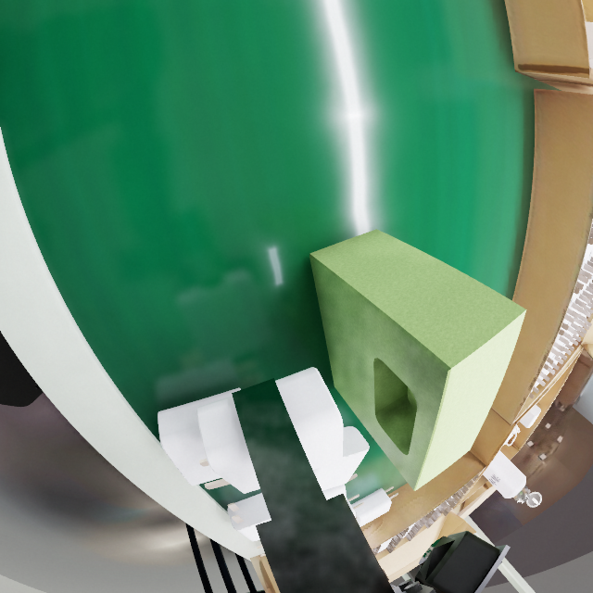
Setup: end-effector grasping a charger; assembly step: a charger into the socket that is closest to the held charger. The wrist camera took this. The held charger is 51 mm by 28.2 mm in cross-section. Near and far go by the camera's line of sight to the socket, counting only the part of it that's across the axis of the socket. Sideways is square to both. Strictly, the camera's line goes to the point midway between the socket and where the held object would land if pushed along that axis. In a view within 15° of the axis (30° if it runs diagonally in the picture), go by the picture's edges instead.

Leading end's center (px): (330, 416)
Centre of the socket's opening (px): (392, 411)
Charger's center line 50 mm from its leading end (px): (221, 455)
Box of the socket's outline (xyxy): [373, 351, 418, 459]
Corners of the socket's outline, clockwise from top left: (373, 351), (418, 398), (407, 459), (375, 419)
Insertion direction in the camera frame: [0.90, -0.37, 0.23]
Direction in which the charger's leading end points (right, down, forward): [0.93, -0.32, 0.18]
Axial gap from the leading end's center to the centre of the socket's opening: 24.4 mm
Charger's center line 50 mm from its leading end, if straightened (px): (224, 464)
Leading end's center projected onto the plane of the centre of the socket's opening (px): (377, 391)

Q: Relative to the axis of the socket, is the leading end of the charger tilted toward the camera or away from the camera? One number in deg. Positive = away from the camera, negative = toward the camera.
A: -1

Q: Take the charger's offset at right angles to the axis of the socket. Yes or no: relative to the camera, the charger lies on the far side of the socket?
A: Yes

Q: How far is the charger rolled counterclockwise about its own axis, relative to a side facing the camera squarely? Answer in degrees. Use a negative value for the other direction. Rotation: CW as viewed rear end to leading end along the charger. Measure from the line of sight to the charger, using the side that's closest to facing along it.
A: 24

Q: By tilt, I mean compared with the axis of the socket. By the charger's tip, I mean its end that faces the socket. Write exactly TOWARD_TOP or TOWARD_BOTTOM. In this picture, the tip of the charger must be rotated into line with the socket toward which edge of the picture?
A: TOWARD_TOP

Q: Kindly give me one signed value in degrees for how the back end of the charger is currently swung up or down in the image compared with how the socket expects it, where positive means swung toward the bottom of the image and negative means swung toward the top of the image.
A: -5°

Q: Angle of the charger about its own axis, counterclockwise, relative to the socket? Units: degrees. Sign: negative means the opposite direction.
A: -9
